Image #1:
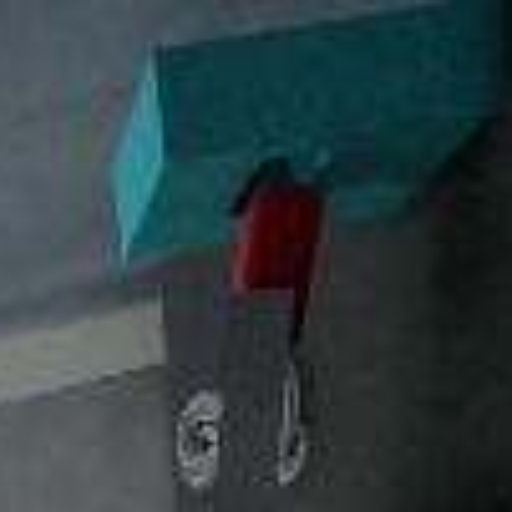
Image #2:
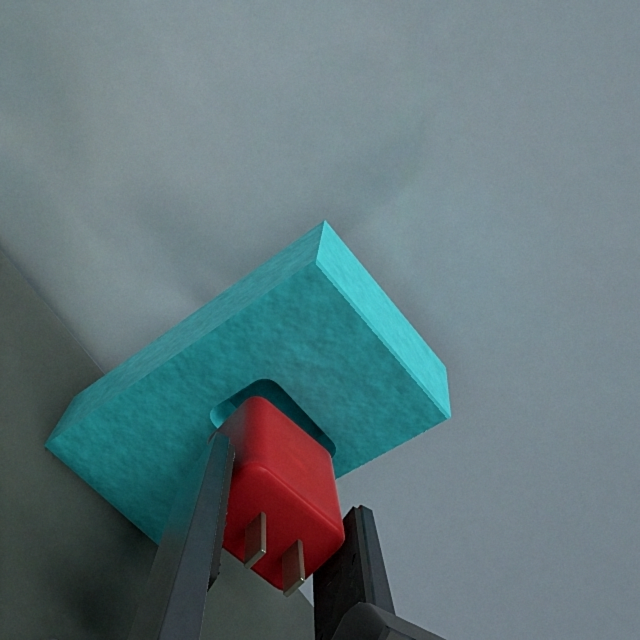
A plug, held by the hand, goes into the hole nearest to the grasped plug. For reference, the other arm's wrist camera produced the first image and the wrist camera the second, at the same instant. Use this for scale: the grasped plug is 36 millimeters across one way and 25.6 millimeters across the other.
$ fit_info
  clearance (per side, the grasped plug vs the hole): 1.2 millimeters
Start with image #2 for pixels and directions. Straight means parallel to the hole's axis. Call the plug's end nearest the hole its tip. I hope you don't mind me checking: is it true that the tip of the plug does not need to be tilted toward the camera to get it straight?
No

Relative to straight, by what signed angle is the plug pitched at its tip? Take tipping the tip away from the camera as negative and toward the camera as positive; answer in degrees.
-14°

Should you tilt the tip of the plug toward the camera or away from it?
toward

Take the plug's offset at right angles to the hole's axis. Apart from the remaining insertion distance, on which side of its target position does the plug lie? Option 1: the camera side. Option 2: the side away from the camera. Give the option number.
2

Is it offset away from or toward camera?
Away

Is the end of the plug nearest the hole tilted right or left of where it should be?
left

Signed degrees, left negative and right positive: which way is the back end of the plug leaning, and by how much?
+6°

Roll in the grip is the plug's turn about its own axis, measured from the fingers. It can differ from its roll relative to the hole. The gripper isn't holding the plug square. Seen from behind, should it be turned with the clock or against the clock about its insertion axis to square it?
It should be turned against the clock.

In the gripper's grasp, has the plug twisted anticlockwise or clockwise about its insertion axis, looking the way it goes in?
Clockwise

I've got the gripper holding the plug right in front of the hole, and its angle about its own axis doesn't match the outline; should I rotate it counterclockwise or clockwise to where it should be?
Rotate it 8° clockwise.
